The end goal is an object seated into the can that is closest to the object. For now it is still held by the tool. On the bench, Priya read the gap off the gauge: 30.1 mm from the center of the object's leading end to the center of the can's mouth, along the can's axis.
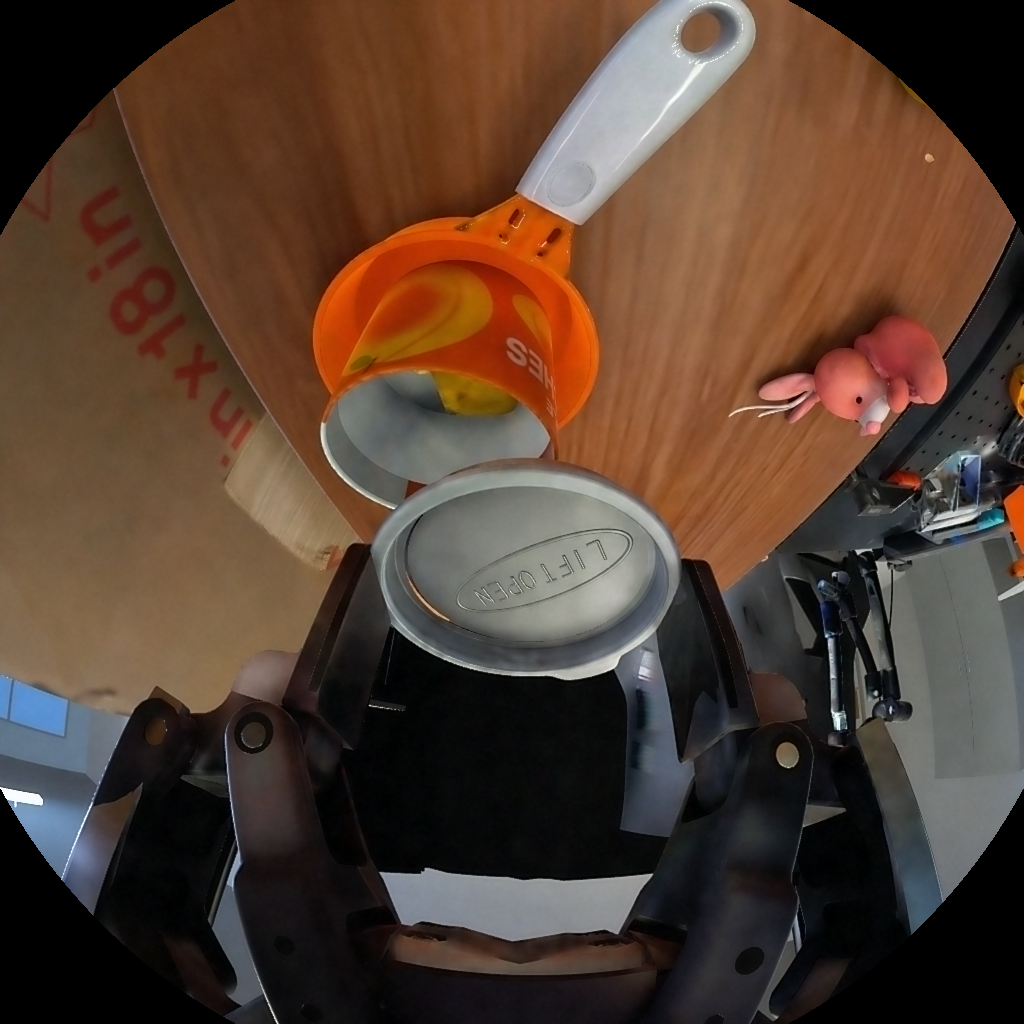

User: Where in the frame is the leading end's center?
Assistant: (526,571)
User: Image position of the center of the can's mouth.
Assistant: (436,460)
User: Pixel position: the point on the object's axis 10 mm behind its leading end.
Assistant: (525,606)
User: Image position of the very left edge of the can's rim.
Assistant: (327,452)
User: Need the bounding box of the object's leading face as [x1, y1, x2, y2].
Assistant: [394, 455, 658, 643]
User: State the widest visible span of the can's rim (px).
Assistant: 228
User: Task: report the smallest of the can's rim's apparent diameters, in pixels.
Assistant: 143
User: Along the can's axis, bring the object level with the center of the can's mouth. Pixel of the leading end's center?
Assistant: (528,463)
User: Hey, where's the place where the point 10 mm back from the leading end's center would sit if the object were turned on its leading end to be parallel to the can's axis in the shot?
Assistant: (525,614)
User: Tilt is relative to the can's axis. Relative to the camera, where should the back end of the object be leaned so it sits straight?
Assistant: Away from the camera
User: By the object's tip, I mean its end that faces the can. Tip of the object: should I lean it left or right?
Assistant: Left.
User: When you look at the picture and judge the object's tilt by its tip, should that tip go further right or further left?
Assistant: The tip should go further left.
